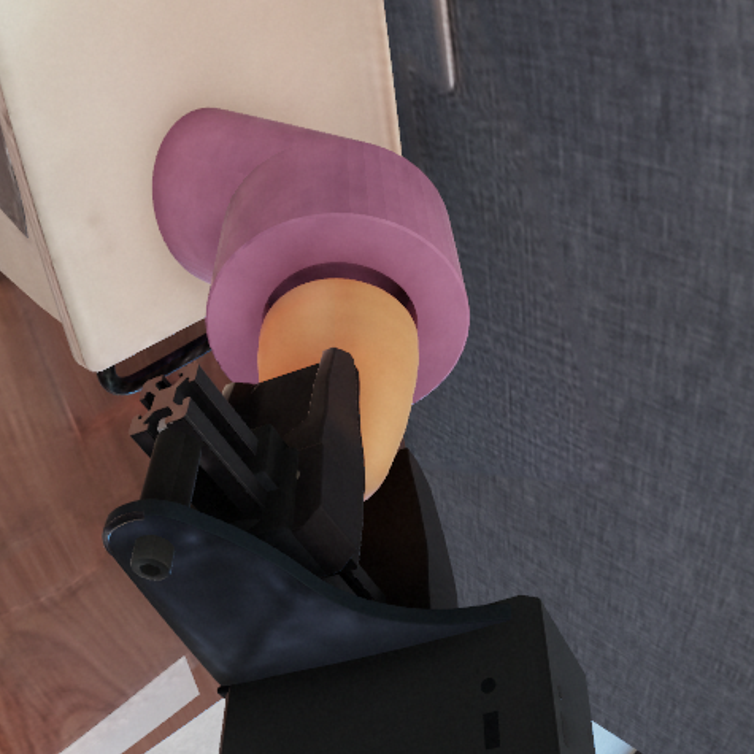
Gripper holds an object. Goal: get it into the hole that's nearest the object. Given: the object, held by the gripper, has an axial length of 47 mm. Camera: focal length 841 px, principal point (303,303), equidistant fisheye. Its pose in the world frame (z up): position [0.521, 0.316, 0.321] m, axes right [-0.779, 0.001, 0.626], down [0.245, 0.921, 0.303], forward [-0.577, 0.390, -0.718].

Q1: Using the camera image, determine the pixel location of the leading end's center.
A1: (336,342)

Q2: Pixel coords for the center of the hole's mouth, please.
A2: (337,329)

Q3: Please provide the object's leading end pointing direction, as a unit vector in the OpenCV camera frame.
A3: [0.04, -0.59, 0.81]

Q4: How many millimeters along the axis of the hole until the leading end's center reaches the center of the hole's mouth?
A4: 7.8 mm

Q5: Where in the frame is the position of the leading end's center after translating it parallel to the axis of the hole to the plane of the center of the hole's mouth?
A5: (336,321)

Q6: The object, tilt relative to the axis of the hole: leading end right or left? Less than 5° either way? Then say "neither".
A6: neither

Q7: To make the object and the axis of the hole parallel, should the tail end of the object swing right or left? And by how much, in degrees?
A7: right, 0.6°

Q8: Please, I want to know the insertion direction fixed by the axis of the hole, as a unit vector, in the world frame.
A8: [-0.63, -0.23, -0.74]

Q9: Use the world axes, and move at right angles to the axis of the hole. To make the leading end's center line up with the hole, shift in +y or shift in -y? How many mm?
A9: +y, 2.2 mm

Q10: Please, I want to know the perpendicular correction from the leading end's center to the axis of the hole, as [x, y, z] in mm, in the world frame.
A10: [-0.5, 2.2, -0.2]

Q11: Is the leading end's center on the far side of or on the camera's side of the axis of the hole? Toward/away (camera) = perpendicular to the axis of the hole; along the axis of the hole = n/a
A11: camera's side

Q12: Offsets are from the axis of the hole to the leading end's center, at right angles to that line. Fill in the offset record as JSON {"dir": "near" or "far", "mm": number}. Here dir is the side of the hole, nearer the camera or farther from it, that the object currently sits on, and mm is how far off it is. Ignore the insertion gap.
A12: {"dir": "near", "mm": 2.3}

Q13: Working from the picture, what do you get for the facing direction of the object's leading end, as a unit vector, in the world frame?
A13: [-0.64, -0.23, -0.74]
